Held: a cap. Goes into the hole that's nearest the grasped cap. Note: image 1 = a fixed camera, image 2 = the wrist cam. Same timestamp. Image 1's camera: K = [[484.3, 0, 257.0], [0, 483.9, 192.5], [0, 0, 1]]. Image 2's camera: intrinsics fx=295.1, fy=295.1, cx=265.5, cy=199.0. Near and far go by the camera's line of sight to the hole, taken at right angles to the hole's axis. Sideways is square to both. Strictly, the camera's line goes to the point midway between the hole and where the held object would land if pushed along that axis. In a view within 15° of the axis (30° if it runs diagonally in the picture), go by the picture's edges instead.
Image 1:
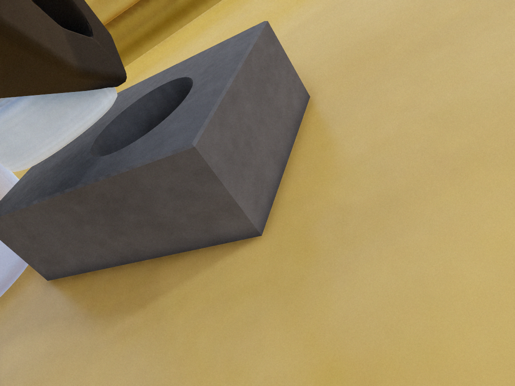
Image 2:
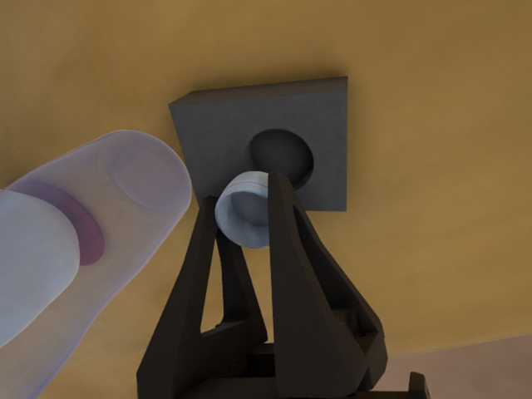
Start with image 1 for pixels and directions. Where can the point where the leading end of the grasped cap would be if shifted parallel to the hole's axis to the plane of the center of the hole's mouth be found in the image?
(91, 159)
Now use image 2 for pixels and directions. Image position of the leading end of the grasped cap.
(259, 200)
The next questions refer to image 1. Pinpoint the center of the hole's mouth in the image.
(141, 115)
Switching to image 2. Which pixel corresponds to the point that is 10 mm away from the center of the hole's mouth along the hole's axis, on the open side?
(273, 172)
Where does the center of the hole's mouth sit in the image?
(277, 163)
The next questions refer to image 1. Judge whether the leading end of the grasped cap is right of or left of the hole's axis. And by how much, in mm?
left, 18 mm
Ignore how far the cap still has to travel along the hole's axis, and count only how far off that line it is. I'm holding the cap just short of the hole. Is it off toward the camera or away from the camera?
It's off toward the camera.
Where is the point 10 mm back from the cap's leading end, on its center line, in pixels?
(39, 100)
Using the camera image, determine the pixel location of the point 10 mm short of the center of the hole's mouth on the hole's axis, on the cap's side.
(117, 85)
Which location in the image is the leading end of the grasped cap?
(67, 133)
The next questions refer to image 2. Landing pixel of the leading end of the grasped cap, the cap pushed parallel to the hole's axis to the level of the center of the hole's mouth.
(264, 191)
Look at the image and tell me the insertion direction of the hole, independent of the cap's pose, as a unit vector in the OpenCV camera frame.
[0.23, -0.53, 0.81]
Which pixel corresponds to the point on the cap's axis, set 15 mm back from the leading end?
(250, 216)
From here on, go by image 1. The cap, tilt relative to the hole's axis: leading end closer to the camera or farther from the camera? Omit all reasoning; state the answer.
closer
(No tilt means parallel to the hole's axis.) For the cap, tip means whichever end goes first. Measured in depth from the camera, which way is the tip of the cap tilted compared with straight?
Toward the camera
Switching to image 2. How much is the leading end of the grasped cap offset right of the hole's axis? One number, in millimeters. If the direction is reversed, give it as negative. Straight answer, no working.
-1
